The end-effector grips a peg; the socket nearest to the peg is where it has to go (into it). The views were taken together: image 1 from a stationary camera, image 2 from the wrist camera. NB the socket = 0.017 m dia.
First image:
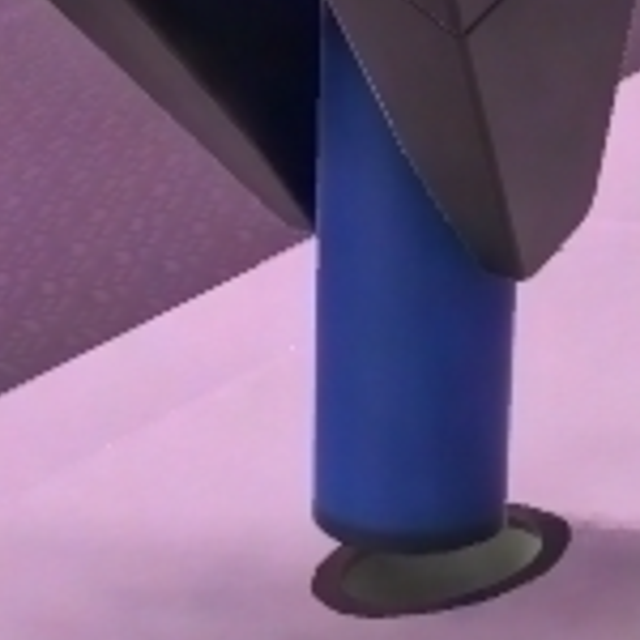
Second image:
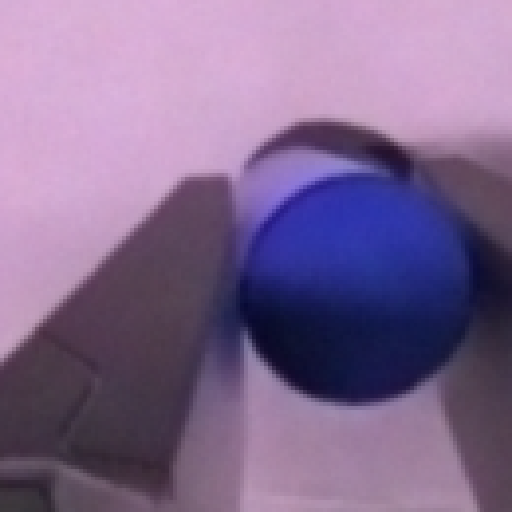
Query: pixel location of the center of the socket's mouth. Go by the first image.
(439, 558)

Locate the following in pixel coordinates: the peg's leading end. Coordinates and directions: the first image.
(408, 522)

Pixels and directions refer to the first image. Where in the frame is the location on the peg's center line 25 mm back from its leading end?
(416, 231)

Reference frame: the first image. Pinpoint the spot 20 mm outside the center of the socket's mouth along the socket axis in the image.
(389, 333)

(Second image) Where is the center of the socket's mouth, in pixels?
(331, 222)

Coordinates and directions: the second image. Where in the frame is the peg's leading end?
(299, 223)

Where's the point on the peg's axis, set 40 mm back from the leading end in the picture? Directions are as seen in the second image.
(341, 273)

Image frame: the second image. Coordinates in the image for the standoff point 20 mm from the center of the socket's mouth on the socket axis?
(315, 275)

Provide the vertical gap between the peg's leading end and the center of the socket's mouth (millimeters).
3 mm

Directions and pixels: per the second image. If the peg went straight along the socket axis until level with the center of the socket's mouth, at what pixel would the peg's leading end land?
(301, 217)

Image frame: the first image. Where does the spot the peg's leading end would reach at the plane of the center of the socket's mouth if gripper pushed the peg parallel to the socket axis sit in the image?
(415, 552)

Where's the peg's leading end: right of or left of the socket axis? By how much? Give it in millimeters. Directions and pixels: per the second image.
left, 3 mm

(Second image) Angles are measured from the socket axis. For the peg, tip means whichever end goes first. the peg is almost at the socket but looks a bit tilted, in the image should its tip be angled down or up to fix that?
its tip should be angled up.

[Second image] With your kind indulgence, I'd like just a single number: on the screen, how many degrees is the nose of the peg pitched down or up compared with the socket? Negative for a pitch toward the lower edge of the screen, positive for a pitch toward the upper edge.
-9°

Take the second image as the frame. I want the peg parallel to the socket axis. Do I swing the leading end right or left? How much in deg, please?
right, 10°

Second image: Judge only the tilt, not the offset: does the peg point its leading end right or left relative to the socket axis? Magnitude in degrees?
left, 10°
